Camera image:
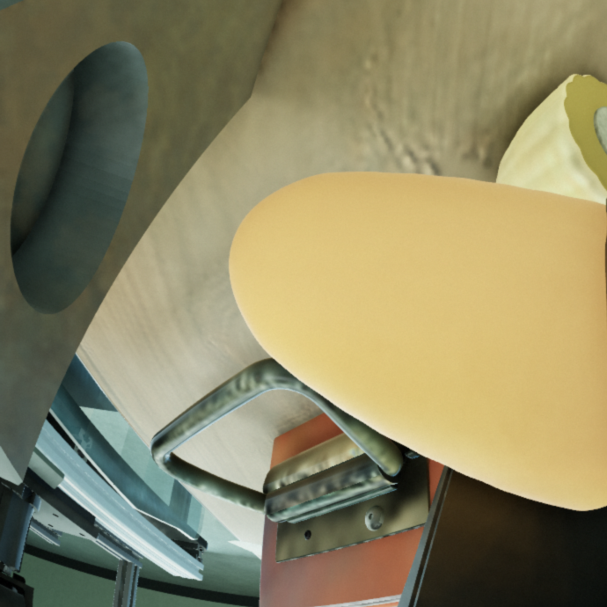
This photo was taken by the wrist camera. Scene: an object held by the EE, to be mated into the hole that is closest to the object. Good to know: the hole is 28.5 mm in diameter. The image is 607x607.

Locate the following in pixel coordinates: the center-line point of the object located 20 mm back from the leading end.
(411, 302)
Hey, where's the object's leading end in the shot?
(235, 240)
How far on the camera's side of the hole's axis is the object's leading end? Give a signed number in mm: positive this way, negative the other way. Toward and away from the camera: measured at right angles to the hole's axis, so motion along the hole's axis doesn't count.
-0.6
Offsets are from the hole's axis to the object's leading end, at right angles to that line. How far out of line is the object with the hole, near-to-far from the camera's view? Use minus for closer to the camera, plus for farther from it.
+0.6 mm
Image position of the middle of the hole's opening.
(87, 178)
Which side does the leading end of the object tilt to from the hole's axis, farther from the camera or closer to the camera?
Farther
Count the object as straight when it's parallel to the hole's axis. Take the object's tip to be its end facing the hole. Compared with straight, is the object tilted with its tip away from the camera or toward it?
It's tilted with its tip away from the camera.
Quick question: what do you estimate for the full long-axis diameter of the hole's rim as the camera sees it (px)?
283
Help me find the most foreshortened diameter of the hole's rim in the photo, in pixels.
111
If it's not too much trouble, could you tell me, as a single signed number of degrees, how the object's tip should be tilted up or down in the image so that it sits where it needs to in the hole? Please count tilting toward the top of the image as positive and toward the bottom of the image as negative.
-2°
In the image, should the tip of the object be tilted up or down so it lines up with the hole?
down
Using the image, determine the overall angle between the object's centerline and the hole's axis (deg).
5
